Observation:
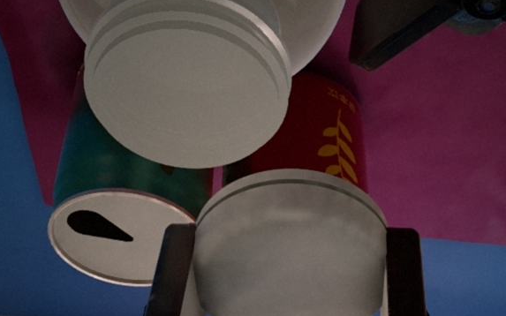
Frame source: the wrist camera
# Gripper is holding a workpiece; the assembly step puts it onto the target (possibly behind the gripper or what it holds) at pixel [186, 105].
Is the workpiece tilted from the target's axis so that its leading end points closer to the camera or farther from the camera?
farther
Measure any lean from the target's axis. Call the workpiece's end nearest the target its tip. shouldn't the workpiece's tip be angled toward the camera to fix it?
yes
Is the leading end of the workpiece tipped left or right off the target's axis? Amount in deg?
1° right
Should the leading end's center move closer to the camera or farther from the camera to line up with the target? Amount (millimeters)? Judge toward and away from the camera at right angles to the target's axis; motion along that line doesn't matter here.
20.2 mm closer
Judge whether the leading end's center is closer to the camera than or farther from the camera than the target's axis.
farther
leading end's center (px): [292, 243]
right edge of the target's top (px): [280, 111]
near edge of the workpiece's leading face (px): [301, 168]
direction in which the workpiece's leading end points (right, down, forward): [-0.02, -0.74, 0.67]
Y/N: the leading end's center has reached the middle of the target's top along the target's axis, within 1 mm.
no
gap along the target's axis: 16.2 mm
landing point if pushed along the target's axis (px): [291, 182]
